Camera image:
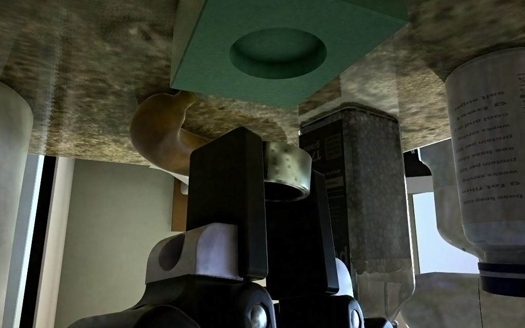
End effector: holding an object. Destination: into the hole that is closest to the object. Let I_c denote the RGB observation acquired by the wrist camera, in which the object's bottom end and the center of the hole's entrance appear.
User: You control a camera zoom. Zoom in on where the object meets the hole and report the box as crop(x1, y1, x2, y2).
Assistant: crop(80, 0, 380, 300)
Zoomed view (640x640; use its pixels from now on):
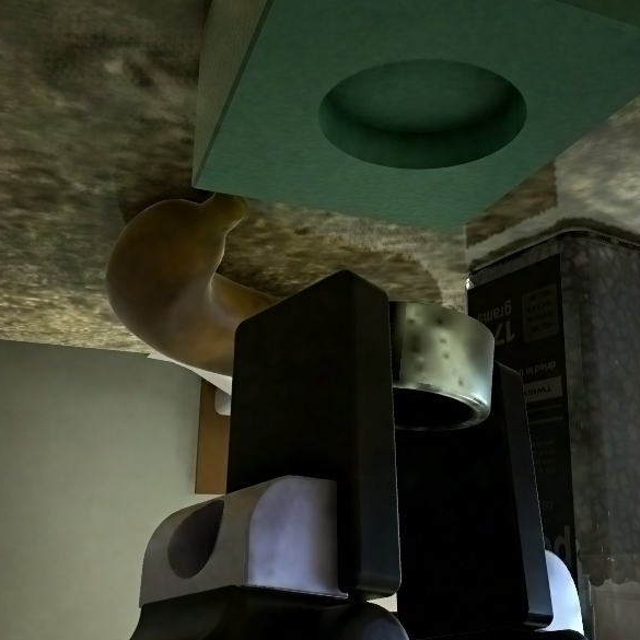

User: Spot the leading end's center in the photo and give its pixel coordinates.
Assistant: (409, 334)

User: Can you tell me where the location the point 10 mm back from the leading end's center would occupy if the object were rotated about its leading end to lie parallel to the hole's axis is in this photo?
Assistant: (409, 404)

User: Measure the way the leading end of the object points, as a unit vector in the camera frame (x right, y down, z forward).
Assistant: [0.10, -0.94, 0.33]

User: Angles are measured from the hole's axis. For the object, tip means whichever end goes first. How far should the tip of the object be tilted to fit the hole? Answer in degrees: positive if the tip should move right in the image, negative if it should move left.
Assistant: -6°

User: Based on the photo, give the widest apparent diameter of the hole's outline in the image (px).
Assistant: 210 px

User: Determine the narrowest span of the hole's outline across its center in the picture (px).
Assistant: 110 px

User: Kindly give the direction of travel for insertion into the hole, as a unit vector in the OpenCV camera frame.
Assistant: [0.00, -0.97, 0.23]

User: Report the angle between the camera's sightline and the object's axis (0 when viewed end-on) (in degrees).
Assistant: 69°

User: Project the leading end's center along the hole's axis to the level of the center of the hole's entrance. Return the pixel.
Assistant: (408, 137)

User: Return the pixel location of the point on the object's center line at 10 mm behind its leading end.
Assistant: (402, 402)

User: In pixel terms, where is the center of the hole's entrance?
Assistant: (421, 121)

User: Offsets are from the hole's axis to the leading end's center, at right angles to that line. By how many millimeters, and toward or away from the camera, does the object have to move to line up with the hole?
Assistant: 4.5 mm toward the camera.

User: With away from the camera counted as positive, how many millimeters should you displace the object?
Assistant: -4.5 mm

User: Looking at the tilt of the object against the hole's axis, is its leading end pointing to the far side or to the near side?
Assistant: Far side

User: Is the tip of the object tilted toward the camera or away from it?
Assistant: away

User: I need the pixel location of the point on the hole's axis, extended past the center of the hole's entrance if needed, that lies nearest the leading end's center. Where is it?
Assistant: (423, 325)

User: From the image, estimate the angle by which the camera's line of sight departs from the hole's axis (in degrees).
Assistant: 60°

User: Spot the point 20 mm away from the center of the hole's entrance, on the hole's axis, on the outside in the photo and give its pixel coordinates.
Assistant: (423, 252)

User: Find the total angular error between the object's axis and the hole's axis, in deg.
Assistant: 8°
